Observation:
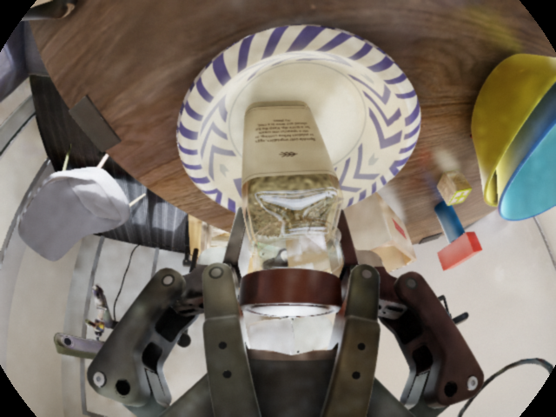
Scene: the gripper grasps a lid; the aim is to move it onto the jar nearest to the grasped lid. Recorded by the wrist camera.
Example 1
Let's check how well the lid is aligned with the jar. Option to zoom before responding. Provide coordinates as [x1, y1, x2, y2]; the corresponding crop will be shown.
[210, 190, 420, 400]
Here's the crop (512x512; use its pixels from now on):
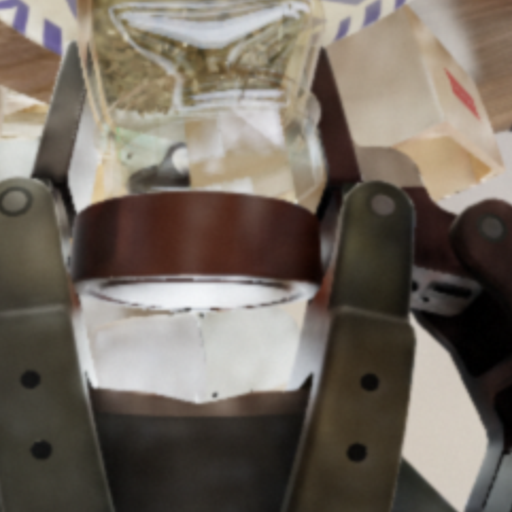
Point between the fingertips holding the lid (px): (196, 69)
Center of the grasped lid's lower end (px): (196, 229)
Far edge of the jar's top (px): (217, 225)
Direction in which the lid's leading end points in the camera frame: [0.04, -0.82, 0.57]
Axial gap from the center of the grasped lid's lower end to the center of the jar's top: 3.7 mm
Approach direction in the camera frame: [-0.09, -0.82, 0.57]
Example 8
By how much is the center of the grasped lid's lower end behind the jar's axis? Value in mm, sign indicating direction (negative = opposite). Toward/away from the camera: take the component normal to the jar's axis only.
+5.8
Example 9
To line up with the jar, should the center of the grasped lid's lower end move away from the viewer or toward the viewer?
Toward
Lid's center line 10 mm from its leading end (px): (195, 284)
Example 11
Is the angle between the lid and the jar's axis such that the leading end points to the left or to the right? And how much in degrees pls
Right, 7°
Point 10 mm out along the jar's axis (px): (223, 254)
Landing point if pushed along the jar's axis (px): (194, 209)
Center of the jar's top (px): (216, 197)
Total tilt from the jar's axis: 7°
